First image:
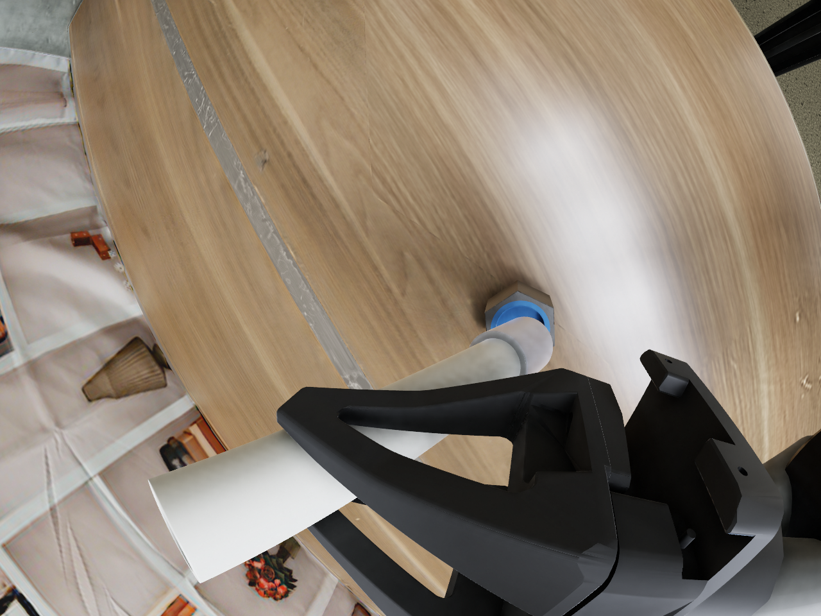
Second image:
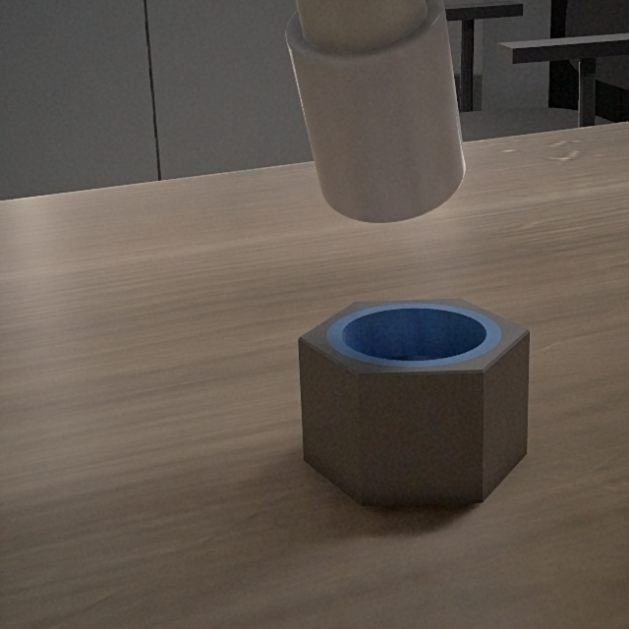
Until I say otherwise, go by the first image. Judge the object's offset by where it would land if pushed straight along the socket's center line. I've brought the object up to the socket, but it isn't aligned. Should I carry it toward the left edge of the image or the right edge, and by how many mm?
The left edge, 3.7 mm

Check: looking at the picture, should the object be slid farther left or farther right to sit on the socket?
Farther left

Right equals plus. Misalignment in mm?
3.7 mm

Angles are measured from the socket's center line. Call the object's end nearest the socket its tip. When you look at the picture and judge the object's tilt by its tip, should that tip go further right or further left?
The tip should go further left.

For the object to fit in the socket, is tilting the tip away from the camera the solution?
No

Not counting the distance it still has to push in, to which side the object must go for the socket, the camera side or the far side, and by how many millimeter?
To the far side, 4.0 mm.

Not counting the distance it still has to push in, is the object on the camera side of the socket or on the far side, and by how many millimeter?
On the camera side, 4.0 mm.

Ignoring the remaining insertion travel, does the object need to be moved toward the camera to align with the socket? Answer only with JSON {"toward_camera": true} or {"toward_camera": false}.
{"toward_camera": false}
